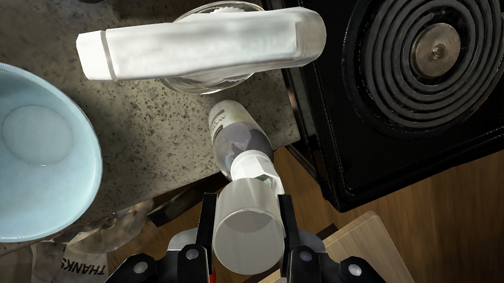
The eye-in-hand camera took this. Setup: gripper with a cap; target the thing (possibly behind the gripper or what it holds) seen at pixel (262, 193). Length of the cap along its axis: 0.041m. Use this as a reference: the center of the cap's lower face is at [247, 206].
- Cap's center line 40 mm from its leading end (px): [249, 241]
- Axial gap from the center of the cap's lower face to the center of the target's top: 13.7 mm
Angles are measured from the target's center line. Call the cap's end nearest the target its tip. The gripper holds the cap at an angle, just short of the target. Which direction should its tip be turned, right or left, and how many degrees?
Left, 5.1 degrees
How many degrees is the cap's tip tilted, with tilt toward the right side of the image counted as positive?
5.1°
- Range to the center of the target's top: 18.6 cm
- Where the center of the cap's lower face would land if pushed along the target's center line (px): [243, 195]
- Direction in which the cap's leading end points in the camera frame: [-0.04, -0.18, 0.98]
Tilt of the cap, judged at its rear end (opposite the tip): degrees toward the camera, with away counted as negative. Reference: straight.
10.4°
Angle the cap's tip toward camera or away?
toward
